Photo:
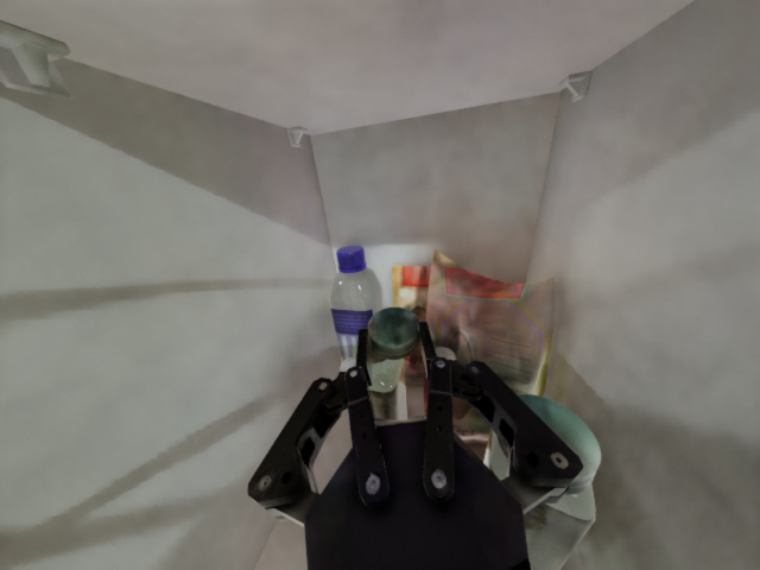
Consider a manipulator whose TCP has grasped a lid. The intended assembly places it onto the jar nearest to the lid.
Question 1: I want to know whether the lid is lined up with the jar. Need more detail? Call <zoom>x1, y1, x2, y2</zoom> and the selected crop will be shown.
<zoom>320, 260, 460, 400</zoom>
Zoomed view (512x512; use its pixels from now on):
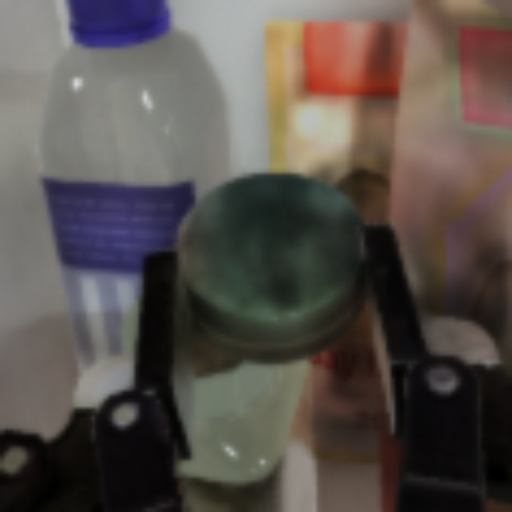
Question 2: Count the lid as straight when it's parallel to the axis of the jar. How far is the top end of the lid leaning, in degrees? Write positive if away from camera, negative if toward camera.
-12°
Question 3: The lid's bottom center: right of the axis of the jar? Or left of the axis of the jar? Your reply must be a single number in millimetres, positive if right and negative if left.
19
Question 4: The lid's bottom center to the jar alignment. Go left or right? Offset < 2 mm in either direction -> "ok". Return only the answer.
Left
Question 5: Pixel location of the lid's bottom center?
(273, 282)
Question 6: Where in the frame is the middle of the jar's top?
(198, 323)
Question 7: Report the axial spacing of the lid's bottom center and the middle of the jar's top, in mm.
10 mm
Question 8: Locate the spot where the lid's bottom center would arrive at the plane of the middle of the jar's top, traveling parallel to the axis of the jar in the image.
(276, 316)
